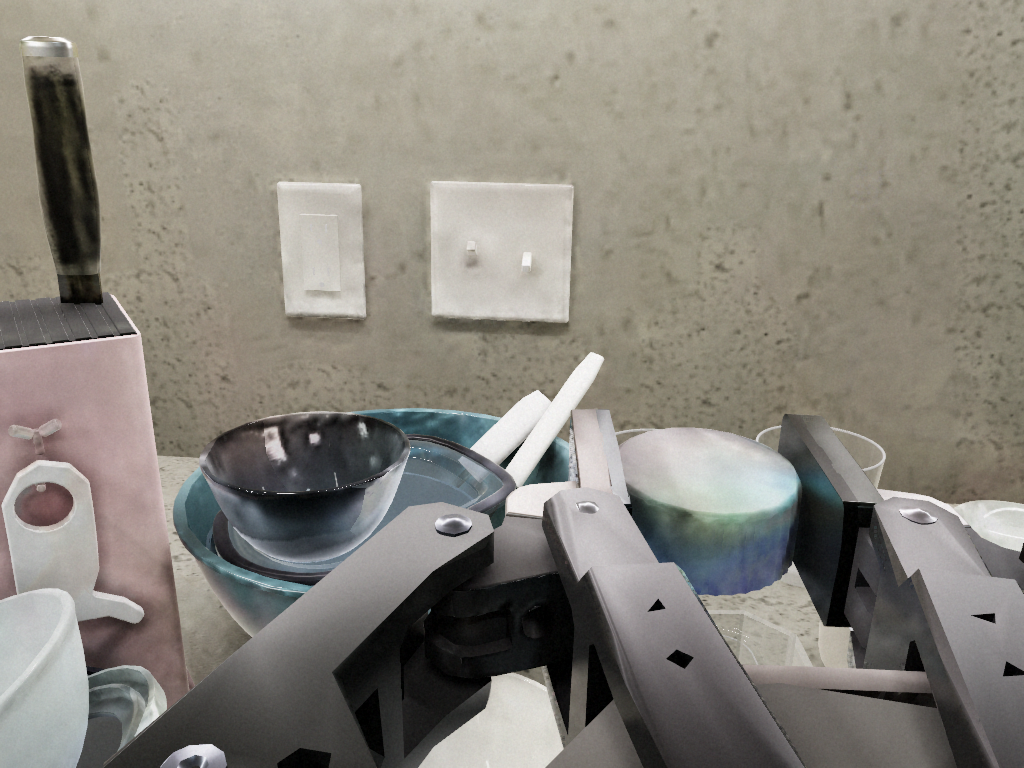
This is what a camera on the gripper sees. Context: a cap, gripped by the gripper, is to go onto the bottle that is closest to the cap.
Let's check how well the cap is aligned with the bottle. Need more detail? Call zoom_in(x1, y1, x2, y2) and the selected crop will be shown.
zoom_in(580, 360, 940, 720)
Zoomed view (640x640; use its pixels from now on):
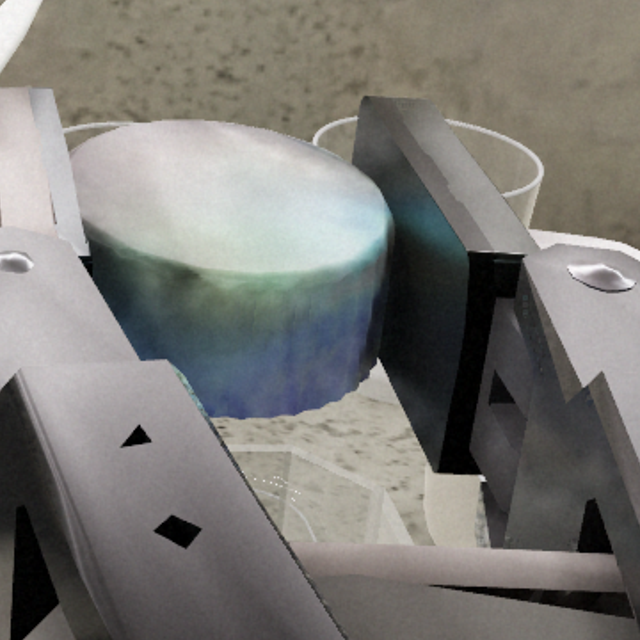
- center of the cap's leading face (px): x=207, y=320
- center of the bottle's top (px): x=272, y=518
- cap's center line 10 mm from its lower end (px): x=218, y=235
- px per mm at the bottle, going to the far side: 5.8
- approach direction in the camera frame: [-0.02, 0.94, 0.33]
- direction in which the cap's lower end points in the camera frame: [-0.03, 0.92, 0.40]
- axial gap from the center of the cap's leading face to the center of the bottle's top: 19 mm
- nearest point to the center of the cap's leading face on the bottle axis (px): x=291, y=357
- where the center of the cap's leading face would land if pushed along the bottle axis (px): x=192, y=476

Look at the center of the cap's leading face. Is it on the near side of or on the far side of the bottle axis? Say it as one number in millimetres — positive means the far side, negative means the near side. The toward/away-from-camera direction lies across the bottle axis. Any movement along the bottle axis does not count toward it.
5

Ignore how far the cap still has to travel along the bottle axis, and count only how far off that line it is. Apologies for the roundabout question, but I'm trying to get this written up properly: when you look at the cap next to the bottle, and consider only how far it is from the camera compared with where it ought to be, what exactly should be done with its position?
Move it closer to the camera

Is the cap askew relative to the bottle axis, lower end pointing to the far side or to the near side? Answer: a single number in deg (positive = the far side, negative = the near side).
4

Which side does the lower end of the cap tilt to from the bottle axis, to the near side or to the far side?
far side

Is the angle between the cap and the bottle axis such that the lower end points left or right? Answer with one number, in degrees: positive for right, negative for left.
-1
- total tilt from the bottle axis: 4 deg
